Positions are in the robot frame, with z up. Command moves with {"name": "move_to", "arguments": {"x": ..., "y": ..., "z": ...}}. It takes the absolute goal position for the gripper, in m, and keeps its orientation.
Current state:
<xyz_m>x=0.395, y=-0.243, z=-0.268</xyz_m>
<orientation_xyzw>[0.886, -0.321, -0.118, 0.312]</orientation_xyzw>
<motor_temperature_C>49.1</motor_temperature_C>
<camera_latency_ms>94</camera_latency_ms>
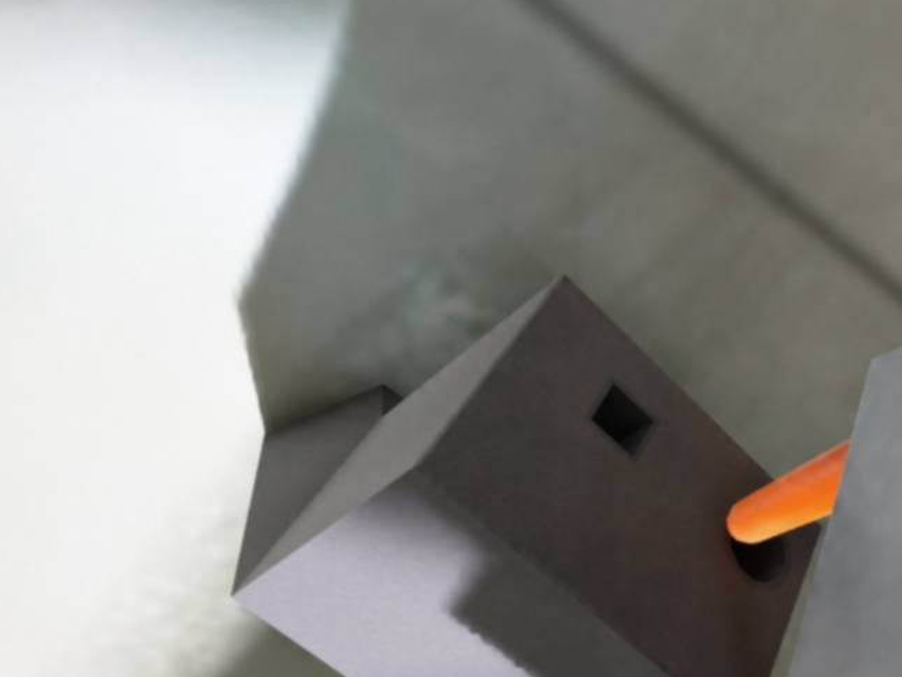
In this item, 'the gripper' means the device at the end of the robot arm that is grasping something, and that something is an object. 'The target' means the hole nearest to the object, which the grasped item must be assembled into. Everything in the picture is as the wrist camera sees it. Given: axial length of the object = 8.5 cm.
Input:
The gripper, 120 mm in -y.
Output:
{"name": "move_to", "arguments": {"x": 0.395, "y": -0.363, "z": -0.268}}
